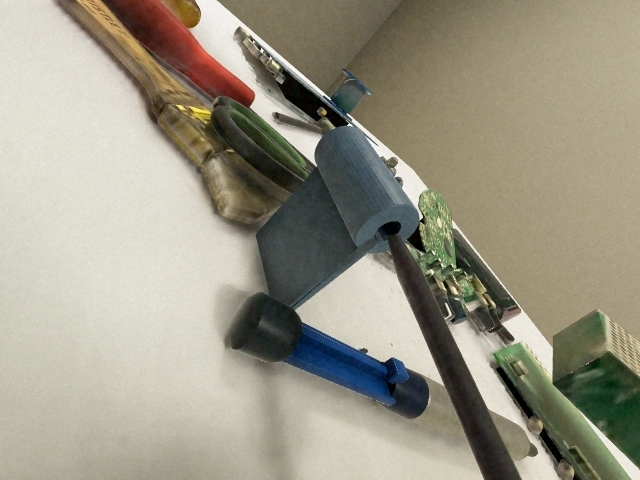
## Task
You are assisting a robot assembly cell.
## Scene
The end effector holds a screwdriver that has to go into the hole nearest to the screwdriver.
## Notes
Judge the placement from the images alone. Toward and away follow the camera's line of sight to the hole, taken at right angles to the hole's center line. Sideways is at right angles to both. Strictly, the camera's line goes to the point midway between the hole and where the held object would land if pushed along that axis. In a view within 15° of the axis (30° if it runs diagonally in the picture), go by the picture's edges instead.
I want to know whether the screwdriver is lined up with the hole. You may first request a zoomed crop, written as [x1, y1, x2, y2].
[340, 200, 480, 340]
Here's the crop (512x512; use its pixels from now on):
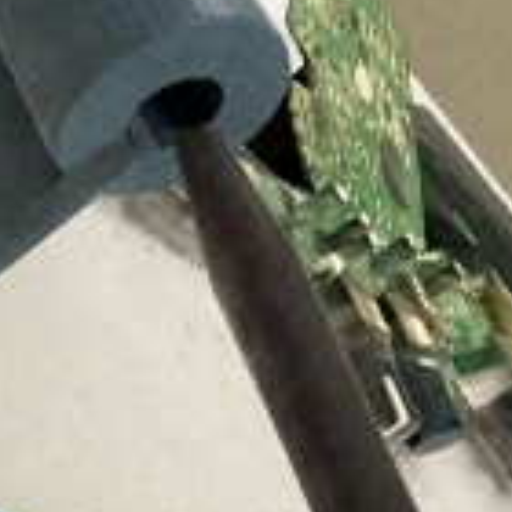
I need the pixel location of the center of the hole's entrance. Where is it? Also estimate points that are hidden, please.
(175, 115)
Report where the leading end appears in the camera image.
(193, 134)
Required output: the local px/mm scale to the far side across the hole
7.1
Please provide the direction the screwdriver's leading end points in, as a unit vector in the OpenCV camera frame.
[-0.18, -0.78, 0.60]
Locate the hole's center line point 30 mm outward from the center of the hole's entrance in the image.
(382, 467)
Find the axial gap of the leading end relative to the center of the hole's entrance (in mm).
2 mm
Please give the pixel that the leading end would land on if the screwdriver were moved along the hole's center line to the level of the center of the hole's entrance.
(180, 112)
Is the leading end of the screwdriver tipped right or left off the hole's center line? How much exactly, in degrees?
right, 7°
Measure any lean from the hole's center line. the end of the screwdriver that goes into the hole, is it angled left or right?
right
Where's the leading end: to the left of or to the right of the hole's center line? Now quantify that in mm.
0 mm
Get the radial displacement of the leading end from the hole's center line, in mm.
0 mm
